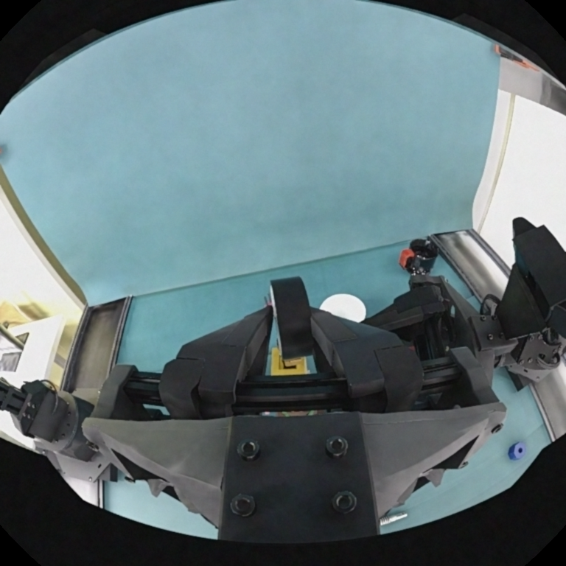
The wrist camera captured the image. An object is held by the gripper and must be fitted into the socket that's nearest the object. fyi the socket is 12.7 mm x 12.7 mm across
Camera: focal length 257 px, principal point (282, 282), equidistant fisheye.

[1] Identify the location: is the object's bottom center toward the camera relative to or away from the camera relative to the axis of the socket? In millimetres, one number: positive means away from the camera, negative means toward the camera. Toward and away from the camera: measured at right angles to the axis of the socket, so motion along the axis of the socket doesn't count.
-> -2

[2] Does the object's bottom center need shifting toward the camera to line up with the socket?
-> no

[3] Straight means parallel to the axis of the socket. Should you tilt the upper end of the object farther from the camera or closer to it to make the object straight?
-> closer

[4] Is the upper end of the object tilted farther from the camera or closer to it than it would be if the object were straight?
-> farther

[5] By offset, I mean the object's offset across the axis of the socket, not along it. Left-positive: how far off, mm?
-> -3 mm

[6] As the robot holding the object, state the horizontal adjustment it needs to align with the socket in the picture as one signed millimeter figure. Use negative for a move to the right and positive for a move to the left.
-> +3 mm

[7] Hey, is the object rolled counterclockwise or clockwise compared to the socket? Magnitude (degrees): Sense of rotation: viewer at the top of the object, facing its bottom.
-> 11° counterclockwise

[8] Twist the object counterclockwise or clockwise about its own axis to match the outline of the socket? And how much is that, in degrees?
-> 11° clockwise

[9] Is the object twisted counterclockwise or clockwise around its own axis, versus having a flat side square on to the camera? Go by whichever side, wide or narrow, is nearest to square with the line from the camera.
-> counterclockwise

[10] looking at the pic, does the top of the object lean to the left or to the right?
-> right

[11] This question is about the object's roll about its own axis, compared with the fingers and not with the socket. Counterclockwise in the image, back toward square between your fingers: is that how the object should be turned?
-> No

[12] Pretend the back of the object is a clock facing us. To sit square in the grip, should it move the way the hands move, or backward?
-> It should move the way the hands move, 9°.

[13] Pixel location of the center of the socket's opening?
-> (287, 361)

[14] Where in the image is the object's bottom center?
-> (292, 360)

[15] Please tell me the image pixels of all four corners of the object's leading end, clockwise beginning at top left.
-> (283, 355), (297, 352), (300, 364), (286, 367)

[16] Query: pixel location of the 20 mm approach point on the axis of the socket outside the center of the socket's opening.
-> (284, 349)

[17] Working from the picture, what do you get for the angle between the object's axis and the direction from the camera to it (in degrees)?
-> 30

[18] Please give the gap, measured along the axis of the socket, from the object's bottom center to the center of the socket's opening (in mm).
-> 5

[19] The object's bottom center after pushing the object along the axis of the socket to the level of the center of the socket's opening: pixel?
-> (292, 362)

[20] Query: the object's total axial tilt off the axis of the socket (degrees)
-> 6
